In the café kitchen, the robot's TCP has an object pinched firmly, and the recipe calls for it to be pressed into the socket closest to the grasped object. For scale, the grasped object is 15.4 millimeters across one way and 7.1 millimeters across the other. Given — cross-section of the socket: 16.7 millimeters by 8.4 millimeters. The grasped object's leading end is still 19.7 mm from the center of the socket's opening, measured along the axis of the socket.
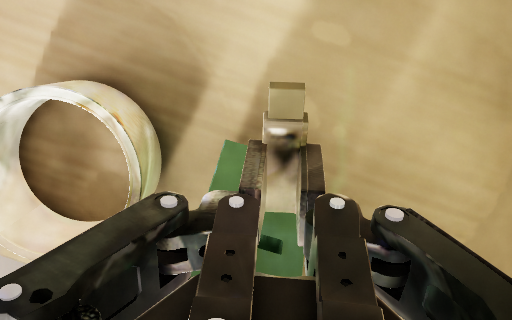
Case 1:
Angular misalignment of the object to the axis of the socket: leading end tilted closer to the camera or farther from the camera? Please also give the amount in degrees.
4° farther
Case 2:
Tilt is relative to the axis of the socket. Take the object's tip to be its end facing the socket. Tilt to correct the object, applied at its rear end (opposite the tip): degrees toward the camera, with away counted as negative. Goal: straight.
-4°
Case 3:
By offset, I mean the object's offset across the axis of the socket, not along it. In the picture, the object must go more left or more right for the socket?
More left
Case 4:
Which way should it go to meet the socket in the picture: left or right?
Left
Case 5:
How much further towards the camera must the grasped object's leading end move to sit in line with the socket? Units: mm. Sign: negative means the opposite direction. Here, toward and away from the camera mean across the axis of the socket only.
1.9
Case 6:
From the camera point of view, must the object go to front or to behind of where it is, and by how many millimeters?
To front, 1.9 mm
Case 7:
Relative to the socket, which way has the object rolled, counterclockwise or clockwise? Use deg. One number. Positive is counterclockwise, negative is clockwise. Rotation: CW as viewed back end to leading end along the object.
7
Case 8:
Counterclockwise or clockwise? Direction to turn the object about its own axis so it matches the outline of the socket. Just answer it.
clockwise
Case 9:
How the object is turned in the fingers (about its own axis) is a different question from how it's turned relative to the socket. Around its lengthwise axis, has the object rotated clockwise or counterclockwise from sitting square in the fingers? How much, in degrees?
2° counterclockwise
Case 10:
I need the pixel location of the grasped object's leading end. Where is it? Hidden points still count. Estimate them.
(279, 207)
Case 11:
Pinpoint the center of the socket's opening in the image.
(263, 242)
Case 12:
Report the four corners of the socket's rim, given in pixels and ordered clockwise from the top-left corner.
(245, 229), (283, 240), (281, 254), (242, 243)
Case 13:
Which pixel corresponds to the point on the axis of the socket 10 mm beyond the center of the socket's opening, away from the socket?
(269, 225)
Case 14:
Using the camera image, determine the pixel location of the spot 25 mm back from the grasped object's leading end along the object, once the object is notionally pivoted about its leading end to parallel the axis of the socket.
(298, 159)
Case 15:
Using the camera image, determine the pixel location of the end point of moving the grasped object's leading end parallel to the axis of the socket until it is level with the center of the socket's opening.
(267, 240)
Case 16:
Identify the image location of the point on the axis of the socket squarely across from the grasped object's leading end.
(275, 209)
